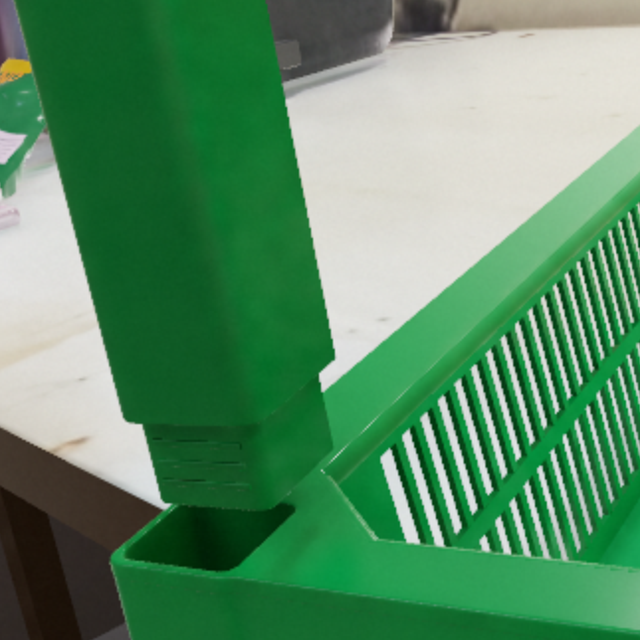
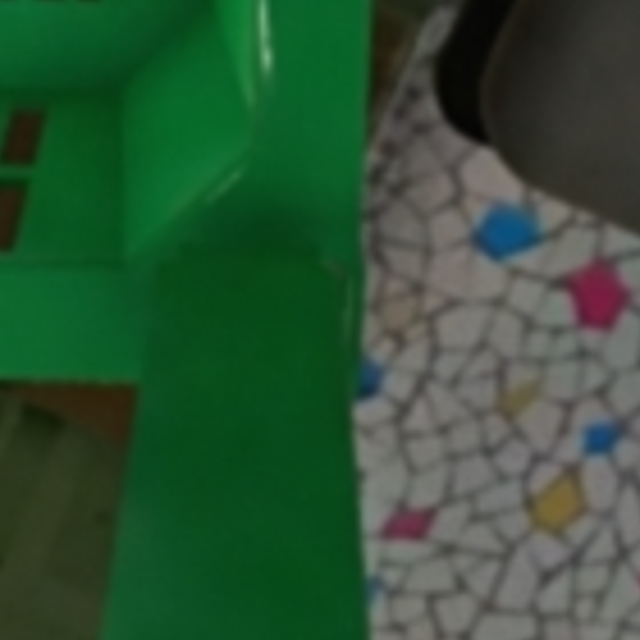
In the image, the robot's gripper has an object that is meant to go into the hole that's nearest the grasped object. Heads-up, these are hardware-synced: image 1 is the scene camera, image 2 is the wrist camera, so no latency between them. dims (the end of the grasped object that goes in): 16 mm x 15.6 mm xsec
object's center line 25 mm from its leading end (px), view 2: [248, 399]
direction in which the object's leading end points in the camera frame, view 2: [-0.01, -0.44, 0.90]
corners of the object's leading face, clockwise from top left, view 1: [156, 503], [225, 445], [334, 450], [270, 512]
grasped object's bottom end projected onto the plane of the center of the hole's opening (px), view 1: [256, 523]
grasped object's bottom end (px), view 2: [251, 309]
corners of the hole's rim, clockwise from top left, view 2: [209, 259], [353, 263], [347, 397], [207, 393]
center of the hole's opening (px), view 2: [279, 329]
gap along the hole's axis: 6 mm
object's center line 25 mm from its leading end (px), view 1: [200, 275]

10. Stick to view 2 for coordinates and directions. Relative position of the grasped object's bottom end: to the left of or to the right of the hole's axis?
left
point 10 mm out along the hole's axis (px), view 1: [192, 457]
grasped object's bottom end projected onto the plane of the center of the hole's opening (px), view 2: [252, 290]
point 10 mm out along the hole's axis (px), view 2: [279, 361]

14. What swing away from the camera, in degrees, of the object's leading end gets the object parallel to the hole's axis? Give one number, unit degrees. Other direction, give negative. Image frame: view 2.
1

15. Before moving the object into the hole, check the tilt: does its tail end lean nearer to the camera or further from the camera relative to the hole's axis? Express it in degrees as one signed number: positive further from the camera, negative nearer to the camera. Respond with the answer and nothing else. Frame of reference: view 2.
1
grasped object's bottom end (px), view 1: [246, 477]
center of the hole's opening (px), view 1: [210, 532]

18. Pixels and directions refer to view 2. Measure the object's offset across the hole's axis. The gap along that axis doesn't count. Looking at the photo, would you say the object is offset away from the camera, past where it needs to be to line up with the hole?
No

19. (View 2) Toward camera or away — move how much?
5 mm away from the camera.
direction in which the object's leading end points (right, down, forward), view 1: [0.21, 0.91, 0.35]
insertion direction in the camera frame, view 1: [0.19, 0.91, 0.36]
